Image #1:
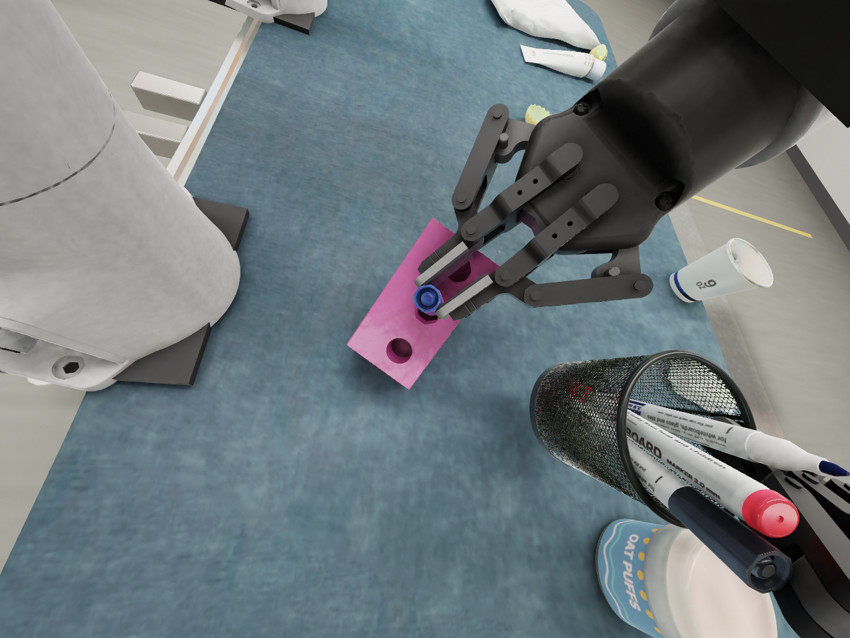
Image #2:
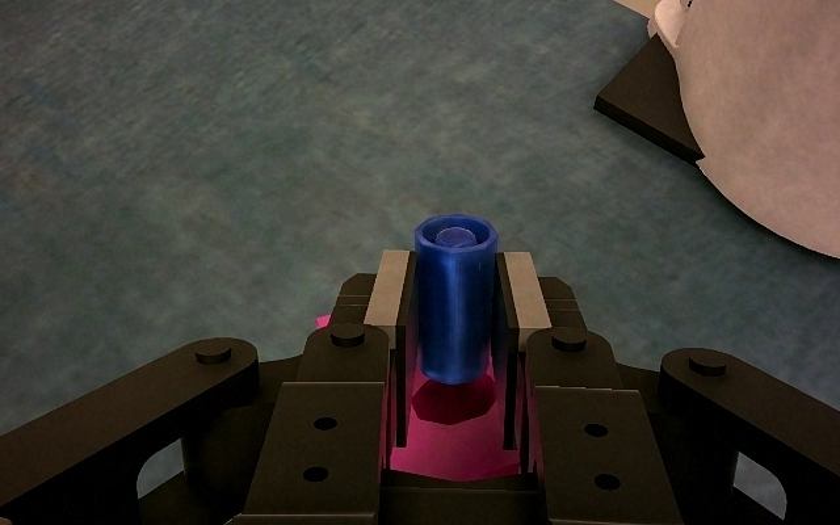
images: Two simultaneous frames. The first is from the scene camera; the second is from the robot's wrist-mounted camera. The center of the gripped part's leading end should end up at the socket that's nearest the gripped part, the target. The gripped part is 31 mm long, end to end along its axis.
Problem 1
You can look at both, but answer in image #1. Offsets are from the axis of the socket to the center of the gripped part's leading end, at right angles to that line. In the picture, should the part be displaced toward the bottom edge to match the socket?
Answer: Yes

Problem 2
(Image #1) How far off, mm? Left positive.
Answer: -4.5 mm

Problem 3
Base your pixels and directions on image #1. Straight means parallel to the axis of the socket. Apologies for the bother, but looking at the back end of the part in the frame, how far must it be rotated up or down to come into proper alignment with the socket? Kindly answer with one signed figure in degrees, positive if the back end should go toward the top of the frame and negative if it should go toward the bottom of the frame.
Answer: -11°

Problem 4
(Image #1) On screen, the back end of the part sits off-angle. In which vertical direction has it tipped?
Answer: Up

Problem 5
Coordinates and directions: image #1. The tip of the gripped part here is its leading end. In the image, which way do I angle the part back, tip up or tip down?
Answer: Tip up

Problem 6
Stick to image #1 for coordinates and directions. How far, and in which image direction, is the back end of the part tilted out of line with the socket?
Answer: 3° to the left
